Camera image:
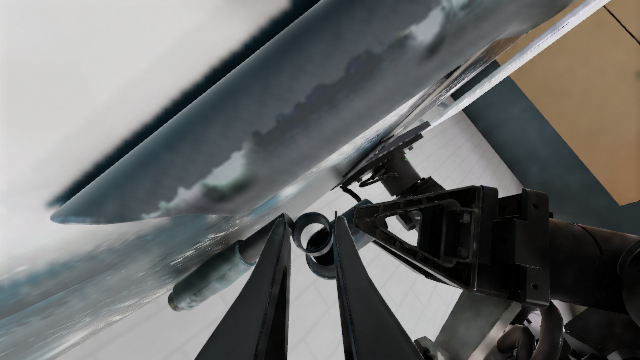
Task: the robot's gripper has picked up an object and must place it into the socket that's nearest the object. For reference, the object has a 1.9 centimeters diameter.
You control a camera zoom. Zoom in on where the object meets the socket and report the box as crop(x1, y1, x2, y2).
crop(260, 150, 380, 270)
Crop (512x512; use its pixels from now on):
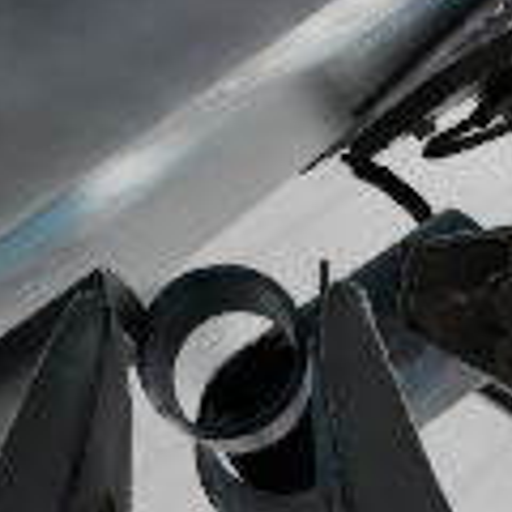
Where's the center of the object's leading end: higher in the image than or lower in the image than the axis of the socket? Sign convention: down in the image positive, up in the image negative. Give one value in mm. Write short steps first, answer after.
Leading end at (237, 376), socket at (301, 442)
Gap along the axis ≈ 1.7 mm
Pushed straight in, it lands at (237, 376)
Its miss has a component of 66.2 px up in the image
Scale that way ≈ 7.97 px/mm
Offset = 66.2 / 7.97 = 8.3 mm
=> -8.3
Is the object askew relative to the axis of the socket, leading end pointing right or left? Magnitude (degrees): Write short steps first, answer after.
Leading end at (237, 376)
20 mm back along its center line: (224, 354)
If it were straight, that would be at (242, 379)
The difference has a component of 18.4 px left
At about 8.99 px/mm, that's 18.4 / 8.99 = 2.0 mm
Its rear end leans asin(2.0 / 20) = 6° that way, so its leading end points right
=> right, 6°
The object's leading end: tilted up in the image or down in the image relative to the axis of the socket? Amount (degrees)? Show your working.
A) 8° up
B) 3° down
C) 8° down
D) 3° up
Leading end at (237, 376)
20 mm back along its center line: (224, 354)
If it were straight, that would be at (242, 379)
The difference has a component of 25.2 px up in the image
At about 9.18 px/mm, that's 25.2 / 9.18 = 2.7 mm
Its rear end leans asin(2.7 / 20) = 8° that way, so its leading end points down in the image
=> C
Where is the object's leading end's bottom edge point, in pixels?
(236, 453)
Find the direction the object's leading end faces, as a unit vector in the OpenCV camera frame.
[0.06, 0.33, 0.94]
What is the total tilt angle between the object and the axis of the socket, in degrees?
10°
